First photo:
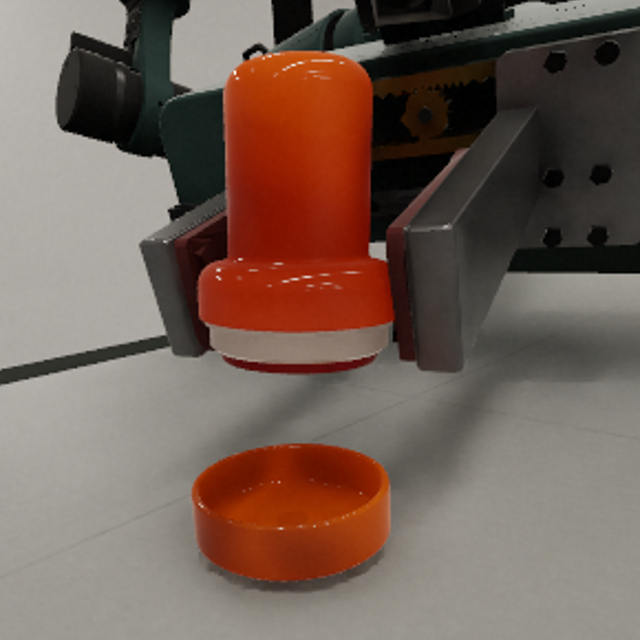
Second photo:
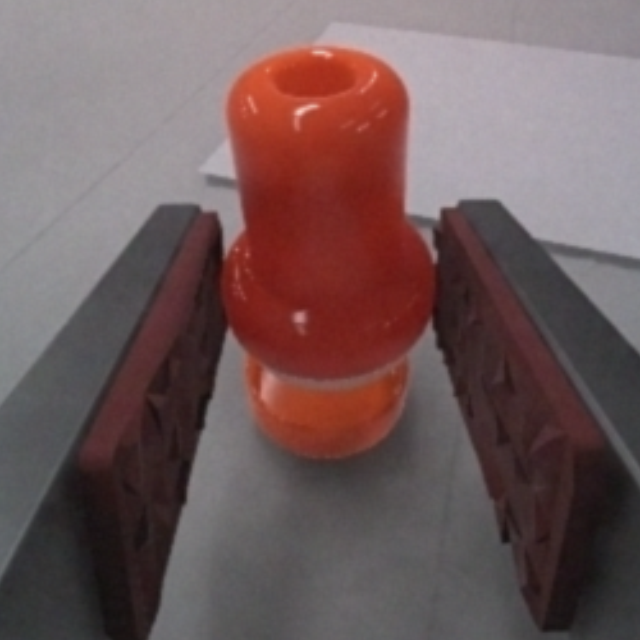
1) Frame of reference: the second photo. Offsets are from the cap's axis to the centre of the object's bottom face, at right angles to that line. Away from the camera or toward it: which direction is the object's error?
Toward the camera.
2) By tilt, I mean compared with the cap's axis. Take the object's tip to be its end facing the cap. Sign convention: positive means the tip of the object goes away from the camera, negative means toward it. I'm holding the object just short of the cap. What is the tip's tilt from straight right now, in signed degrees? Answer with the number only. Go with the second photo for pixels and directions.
1.6
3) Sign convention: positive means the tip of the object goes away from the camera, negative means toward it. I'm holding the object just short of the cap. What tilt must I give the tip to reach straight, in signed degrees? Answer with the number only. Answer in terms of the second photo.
-1.6
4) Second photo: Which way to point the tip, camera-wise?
Toward the camera.
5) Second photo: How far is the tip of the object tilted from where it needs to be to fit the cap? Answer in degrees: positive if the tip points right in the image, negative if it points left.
+3.0°
